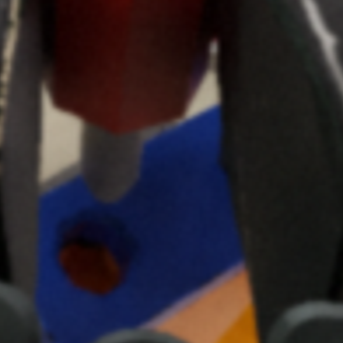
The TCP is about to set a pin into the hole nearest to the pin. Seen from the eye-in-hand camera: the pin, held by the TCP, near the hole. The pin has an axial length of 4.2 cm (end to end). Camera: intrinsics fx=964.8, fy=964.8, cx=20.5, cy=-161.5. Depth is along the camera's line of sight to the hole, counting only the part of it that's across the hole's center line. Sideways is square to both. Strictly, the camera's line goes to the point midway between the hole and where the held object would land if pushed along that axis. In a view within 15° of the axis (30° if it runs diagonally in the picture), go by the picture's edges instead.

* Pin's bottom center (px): (106, 188)
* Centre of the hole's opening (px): (96, 253)
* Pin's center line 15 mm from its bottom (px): (115, 105)
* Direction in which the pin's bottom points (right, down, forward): [-0.01, 0.81, 0.58]
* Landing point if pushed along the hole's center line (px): (98, 203)
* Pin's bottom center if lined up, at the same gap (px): (105, 238)

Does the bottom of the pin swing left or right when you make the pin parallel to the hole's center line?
Left

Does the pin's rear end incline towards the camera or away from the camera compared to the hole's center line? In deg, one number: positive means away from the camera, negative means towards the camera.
+1

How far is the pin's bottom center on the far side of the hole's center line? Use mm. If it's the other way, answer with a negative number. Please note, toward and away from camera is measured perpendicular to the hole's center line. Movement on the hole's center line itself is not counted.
+5.5

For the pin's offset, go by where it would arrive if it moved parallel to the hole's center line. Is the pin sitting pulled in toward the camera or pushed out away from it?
Pushed out away from the camera, 5.5 mm.
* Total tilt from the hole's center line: 13 degrees
